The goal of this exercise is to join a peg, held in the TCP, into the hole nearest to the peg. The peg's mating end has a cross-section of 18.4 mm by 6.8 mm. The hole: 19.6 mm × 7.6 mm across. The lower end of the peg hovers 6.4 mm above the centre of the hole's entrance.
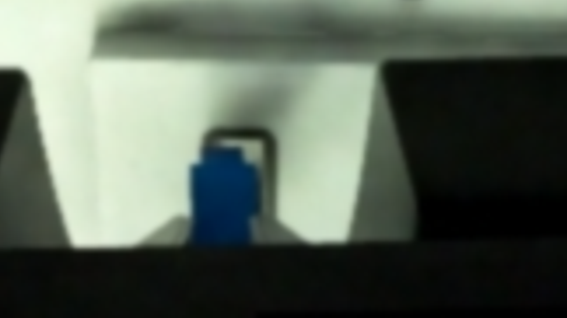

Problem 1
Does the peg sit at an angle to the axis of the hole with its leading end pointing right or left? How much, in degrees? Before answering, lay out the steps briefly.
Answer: Leading end at [222, 201]
10 mm back along its center line: [223, 231]
If it were straight, that would be at [218, 245]
The difference has a component of 4.0 px right
At about 6.66 px/mm, that's 4.0 / 6.66 = 0.6 mm
Its rear end leans asin(0.6 / 10) = 3° that way, so its leading end points left
Answer: left, 3 degrees

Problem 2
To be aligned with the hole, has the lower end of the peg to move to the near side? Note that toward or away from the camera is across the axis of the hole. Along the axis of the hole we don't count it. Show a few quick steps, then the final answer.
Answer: Leading end at [222, 201], hole at [239, 190]
Gap along the axis ≈ 6.4 mm
Pushed straight in, it lands at [224, 175]
Its miss has a component of 13.0 px to the near side
Scale that way ≈ 5.0 px/mm
Offset = 13.0 / 5.0 = 2.6 mm
Answer: no

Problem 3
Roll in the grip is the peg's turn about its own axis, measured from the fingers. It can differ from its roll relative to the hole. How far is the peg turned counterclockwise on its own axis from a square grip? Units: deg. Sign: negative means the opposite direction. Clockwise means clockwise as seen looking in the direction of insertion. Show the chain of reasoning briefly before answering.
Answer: Across its leading end, its midline runs from [201, 202] to [243, 201]
Square in the fingers, that would run from [201, 202] to [243, 201]
So it's rolled about 0°
Answer: 0

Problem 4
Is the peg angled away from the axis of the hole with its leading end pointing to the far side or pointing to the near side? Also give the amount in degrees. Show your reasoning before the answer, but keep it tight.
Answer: If it were straight, the peg would be seen about 39° from end-on
It's seen about 25° from end-on
Its rear end leans 39 - 25 = 14° to the near side, so its leading end points to the far side
Answer: far side, 14 degrees

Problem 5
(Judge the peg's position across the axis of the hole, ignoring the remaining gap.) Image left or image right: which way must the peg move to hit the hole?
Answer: Image right

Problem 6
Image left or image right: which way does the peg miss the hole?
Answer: Image left

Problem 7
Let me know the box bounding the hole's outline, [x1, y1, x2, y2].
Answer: [216, 140, 262, 238]

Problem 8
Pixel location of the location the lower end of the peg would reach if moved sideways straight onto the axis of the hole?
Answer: [237, 216]
